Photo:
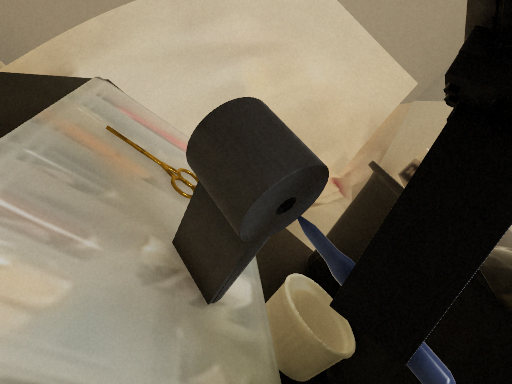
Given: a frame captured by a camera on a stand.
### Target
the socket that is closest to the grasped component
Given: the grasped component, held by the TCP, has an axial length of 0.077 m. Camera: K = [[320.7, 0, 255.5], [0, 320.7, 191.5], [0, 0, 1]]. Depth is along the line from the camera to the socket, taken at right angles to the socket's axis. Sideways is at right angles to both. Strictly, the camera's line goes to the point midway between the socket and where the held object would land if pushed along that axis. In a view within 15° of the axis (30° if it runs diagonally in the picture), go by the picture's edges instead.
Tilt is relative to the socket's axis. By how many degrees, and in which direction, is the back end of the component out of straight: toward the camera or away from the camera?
1.6°, away from the camera
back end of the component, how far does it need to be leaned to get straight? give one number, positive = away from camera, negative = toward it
-1.6°
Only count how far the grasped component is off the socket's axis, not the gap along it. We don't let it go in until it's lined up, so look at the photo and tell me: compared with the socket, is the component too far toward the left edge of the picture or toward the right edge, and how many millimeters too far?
Toward the right edge, 1.2 mm
